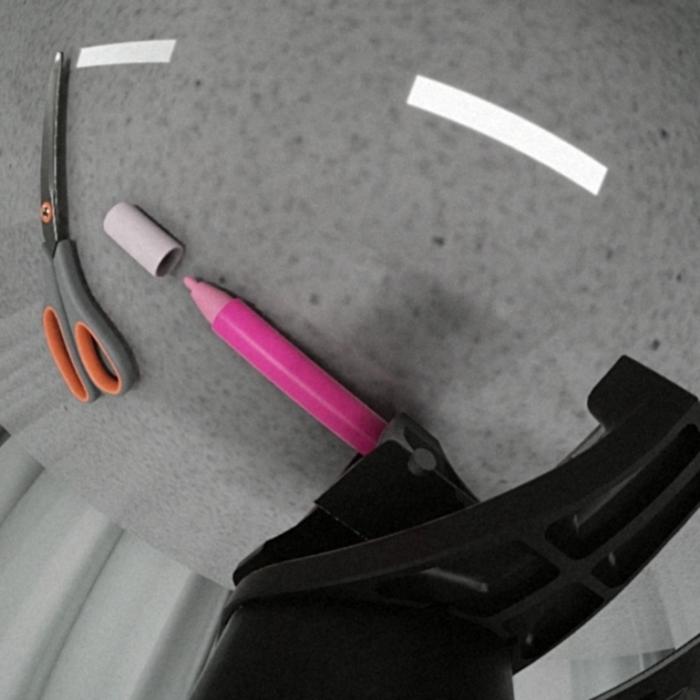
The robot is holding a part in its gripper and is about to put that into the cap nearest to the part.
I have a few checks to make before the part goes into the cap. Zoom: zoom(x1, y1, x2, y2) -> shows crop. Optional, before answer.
zoom(160, 220, 270, 330)
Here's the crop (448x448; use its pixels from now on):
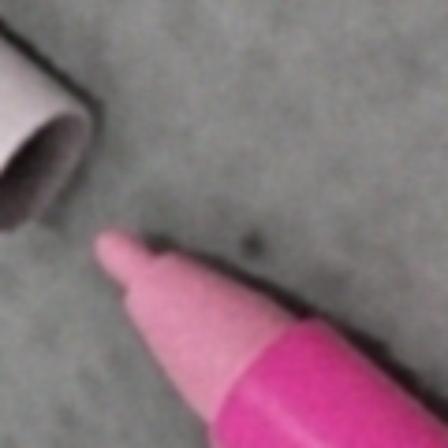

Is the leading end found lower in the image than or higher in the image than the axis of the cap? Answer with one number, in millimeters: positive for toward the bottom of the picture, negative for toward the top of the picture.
+0.5

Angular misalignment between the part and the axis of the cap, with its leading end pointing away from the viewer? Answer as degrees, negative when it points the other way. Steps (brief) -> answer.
If it were straight, the part would be seen about 69° from end-on
It's seen about 65° from end-on
Its rear end leans 69 - 65 = 4° toward the viewer, so its leading end points away from the viewer
Final answer: +4

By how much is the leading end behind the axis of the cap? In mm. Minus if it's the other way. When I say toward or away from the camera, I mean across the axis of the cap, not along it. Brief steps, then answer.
Leading end at [105, 239], cap at [35, 173]
Gap along the axis ≈ 9.9 mm
Pushed straight in, it lands at [37, 181]
Its miss has a component of 6.3 px away from the viewer
Scale that way ≈ 4.01 px/mm
Offset = 6.3 / 4.01 = 1.6 mm
Final answer: +1.6
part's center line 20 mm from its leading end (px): [246, 364]
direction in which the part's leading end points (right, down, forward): [-0.77, -0.64, -0.05]
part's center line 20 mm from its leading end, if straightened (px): [253, 362]
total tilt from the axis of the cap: 5°
